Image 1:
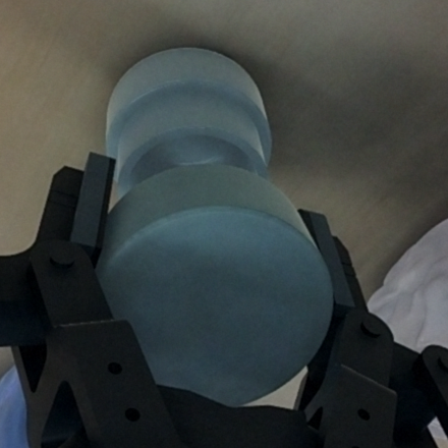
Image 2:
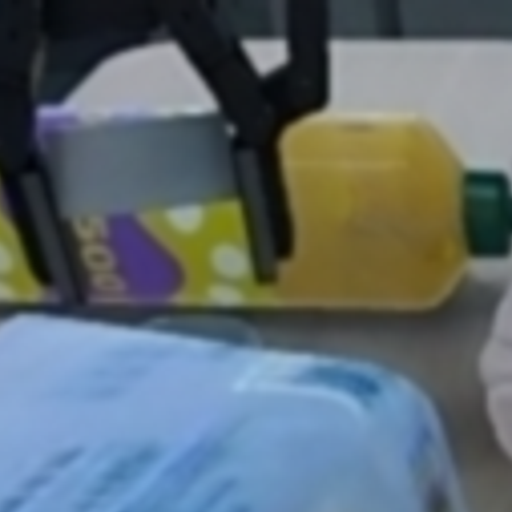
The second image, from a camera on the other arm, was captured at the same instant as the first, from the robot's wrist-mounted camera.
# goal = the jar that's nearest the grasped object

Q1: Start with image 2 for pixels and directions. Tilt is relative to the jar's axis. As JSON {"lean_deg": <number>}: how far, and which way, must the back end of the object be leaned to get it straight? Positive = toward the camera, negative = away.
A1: {"lean_deg": 14}
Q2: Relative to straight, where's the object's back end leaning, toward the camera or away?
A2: It's leaning away from the camera.
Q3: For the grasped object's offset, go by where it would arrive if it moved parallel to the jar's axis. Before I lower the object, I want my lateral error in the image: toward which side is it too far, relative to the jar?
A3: The left.
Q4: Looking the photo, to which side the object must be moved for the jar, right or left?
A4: Right
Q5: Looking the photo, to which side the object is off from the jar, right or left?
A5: Left
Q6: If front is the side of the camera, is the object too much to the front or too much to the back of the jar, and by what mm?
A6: Too much to the back, 5.1 mm.
